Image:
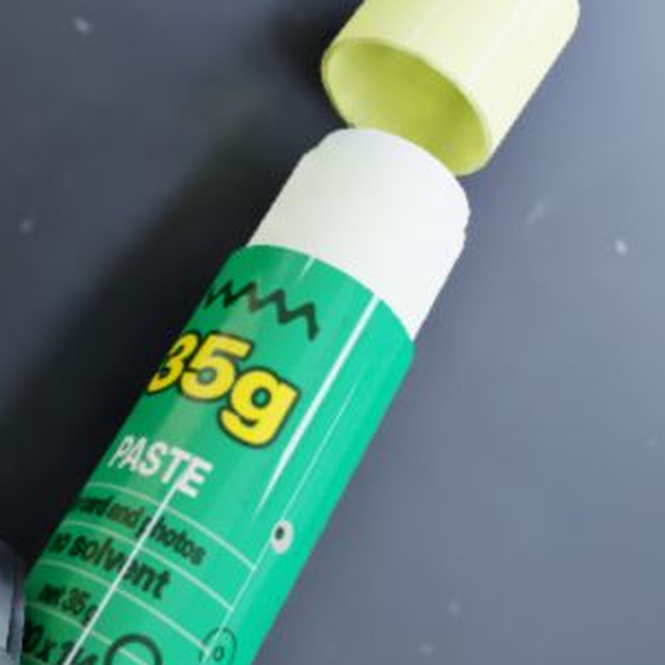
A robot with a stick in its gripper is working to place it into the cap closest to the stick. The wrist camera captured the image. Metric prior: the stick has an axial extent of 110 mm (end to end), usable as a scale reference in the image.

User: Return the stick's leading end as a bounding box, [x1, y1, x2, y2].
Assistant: [318, 125, 470, 237]
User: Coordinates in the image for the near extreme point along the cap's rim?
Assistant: (432, 66)
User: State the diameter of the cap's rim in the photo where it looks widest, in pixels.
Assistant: 180 px
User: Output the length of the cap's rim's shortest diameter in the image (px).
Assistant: 95 px
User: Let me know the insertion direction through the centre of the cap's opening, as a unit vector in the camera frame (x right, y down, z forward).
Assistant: [0.57, -0.72, 0.38]
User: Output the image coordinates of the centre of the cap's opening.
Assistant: (403, 108)
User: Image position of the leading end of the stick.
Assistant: (393, 182)
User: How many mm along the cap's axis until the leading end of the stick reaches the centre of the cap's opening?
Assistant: 12.8 mm
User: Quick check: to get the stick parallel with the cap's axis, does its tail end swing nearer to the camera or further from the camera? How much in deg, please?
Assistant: Further, 3°
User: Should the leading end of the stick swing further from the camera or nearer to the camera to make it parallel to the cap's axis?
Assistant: Nearer
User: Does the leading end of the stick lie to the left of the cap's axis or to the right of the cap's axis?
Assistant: Right
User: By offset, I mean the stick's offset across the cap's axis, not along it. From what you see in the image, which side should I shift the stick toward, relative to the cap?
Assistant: The left
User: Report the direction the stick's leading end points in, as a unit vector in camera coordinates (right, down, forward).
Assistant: [0.51, -0.74, 0.44]
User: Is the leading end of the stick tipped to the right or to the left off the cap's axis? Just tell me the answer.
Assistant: Left
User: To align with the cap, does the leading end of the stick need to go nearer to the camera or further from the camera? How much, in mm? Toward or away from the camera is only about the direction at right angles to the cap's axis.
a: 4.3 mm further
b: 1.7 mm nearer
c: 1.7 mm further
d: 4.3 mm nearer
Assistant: c
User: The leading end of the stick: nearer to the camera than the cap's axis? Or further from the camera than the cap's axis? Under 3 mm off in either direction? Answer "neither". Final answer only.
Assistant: neither
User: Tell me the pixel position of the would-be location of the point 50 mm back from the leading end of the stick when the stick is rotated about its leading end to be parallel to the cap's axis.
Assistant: (207, 445)
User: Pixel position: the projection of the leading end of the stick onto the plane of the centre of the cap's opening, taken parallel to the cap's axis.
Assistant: (435, 123)
